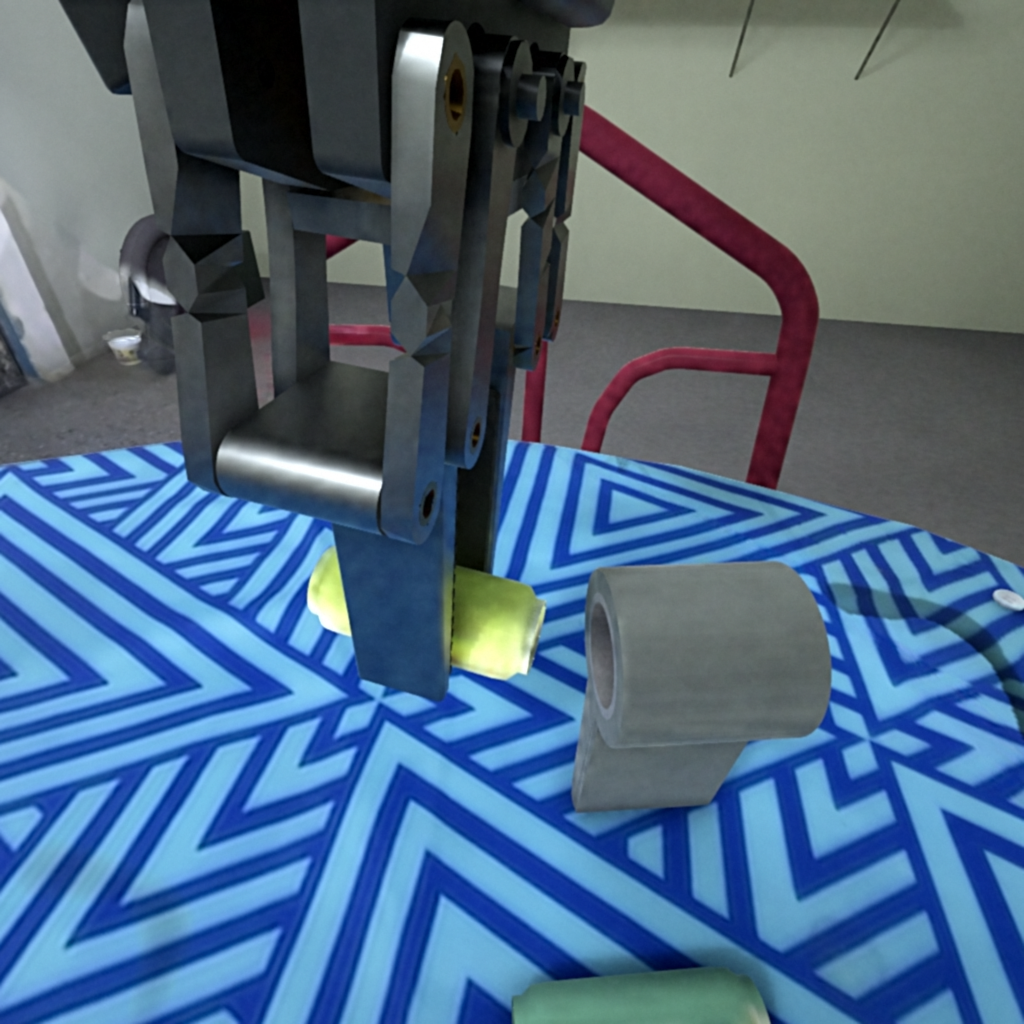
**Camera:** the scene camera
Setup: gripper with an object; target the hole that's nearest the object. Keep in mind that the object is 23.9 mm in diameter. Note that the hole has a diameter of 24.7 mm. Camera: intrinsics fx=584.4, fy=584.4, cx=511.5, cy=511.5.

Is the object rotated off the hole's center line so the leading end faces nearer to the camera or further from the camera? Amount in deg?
nearer, 10°

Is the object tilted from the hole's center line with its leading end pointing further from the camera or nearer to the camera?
nearer
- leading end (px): (536, 637)
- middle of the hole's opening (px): (601, 654)
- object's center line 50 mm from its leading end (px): (348, 585)
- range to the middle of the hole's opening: 14.4 cm
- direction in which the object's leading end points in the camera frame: [0.96, 0.23, -0.17]
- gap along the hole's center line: 15 mm
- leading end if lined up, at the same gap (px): (539, 657)
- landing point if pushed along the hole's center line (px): (596, 634)
